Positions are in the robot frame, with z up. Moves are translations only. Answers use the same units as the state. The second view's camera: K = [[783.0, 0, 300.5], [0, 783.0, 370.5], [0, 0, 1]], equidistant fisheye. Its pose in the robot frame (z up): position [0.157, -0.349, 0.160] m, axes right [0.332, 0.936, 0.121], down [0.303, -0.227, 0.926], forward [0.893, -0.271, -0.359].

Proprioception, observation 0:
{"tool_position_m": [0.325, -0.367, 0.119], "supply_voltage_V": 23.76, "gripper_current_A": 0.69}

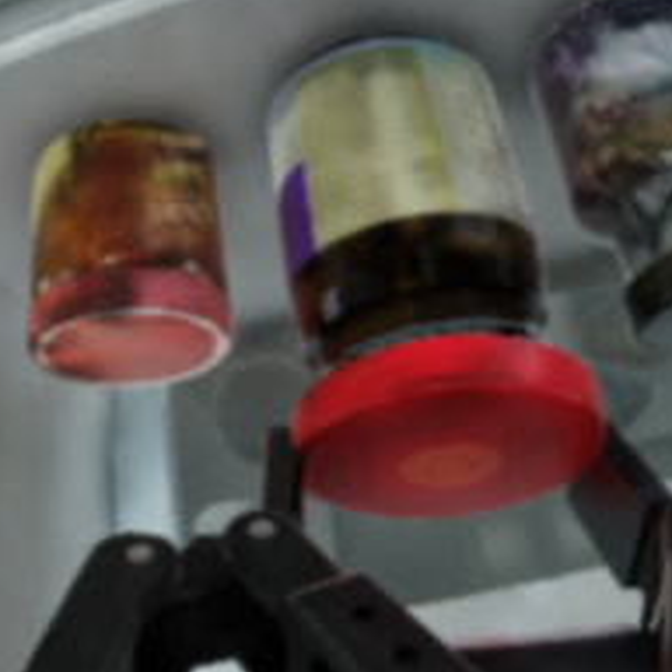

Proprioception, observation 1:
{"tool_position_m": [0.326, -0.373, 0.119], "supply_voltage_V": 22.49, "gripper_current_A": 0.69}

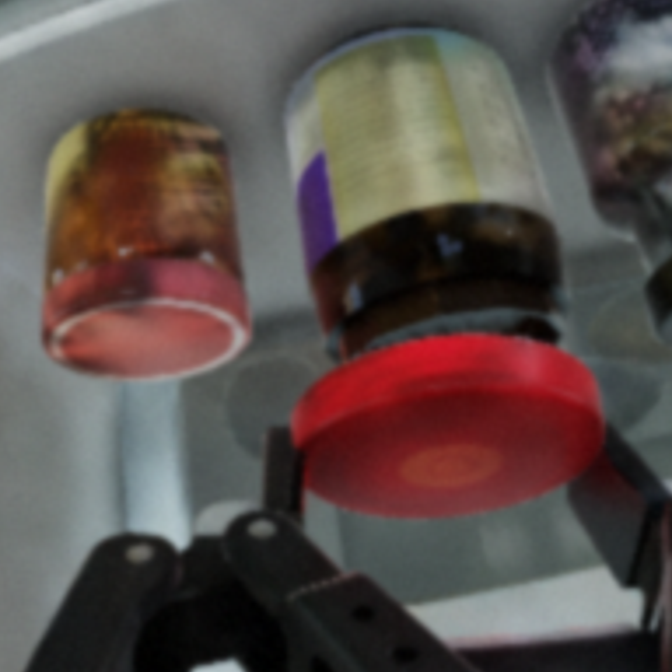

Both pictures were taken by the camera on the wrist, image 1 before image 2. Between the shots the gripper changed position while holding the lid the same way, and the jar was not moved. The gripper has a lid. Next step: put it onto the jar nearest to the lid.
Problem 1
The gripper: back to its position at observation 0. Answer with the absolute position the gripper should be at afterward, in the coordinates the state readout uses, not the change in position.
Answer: [0.325, -0.367, 0.119]
